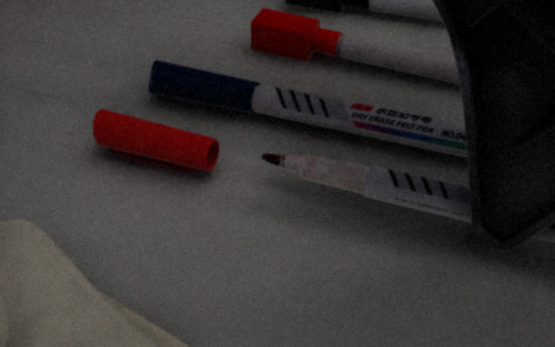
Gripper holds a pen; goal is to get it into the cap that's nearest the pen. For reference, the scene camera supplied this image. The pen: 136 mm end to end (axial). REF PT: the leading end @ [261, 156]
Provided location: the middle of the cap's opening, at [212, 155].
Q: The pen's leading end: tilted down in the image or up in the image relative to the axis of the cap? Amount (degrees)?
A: down, 1°

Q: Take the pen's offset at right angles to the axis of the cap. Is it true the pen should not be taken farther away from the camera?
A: No

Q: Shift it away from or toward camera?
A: Away

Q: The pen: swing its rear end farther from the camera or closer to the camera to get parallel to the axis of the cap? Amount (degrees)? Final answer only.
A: farther, 1°

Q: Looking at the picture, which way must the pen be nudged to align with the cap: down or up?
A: Down

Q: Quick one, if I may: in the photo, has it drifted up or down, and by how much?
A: Up, 3.5 mm
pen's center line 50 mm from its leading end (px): [411, 191]
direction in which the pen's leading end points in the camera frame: [-0.92, -0.22, 0.32]
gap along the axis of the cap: 17.1 mm
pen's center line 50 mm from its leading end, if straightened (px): [412, 193]
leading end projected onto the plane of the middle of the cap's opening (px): [212, 144]
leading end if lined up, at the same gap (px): [261, 167]
